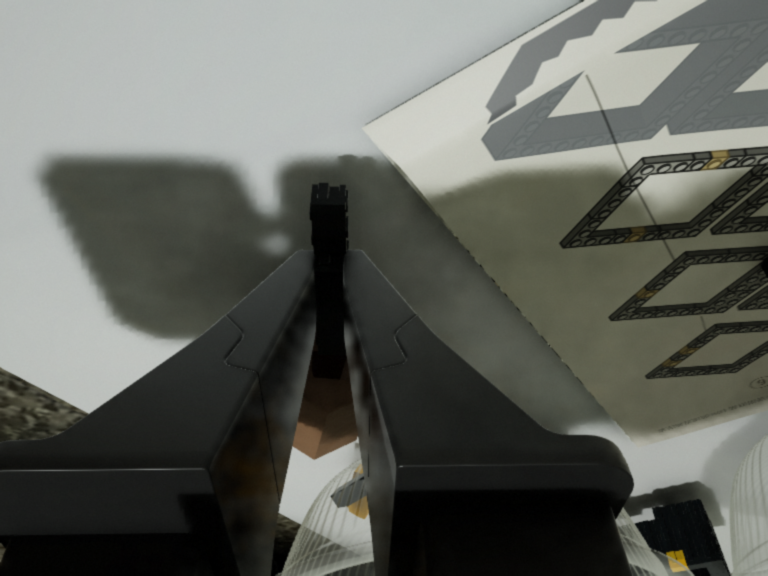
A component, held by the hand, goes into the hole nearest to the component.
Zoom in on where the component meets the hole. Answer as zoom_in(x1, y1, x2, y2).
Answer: zoom_in(250, 260, 400, 410)
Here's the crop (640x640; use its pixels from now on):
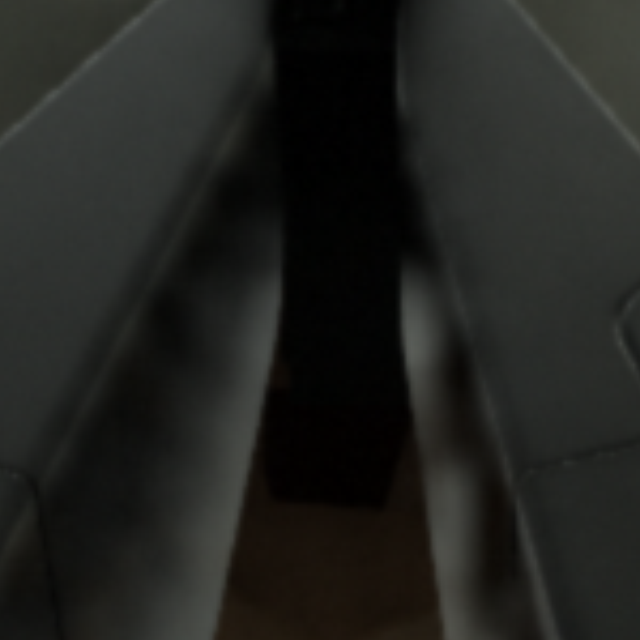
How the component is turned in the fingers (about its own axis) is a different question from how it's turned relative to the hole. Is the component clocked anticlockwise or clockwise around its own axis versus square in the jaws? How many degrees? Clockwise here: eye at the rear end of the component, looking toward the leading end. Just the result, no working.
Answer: 0°
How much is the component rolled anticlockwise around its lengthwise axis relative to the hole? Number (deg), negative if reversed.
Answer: -1
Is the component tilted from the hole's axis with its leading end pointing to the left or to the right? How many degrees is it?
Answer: 11° right
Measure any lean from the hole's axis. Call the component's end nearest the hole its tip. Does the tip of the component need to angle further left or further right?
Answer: Further left
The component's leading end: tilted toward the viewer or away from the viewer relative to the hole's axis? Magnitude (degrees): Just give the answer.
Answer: 3° toward
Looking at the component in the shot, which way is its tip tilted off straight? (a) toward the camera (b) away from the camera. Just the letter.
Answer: a
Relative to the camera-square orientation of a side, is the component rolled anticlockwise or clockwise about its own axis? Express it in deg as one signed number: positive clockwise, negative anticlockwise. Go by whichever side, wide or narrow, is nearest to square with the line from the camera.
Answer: 4
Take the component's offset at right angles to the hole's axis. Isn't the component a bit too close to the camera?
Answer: No
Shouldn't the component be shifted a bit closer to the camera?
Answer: Yes
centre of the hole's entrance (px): [340, 449]
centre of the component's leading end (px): [355, 362]
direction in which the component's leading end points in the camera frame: [-0.03, 0.70, 0.71]
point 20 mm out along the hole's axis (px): [395, 246]
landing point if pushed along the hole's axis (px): [338, 424]
